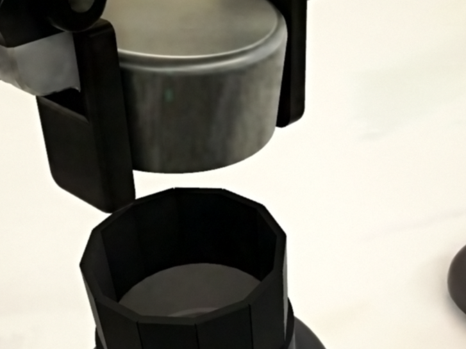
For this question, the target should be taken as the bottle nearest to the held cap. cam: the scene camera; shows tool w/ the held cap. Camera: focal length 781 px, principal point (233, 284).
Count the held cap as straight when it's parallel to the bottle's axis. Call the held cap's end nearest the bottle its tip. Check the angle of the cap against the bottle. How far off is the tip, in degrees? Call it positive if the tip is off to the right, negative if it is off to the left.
-9°
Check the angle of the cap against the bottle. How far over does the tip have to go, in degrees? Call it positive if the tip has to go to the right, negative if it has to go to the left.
+9°
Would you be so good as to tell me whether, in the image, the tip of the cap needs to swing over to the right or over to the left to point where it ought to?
It needs to swing 9° over to the right.
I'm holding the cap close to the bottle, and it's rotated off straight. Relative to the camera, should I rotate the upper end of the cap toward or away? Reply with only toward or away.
toward
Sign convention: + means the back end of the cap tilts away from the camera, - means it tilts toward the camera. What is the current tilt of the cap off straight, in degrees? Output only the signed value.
+3
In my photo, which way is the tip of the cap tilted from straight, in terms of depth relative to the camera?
Toward the camera
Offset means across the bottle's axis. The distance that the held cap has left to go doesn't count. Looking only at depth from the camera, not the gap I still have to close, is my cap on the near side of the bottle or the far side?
It's on the far side.
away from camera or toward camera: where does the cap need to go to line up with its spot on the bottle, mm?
toward camera, 30 mm
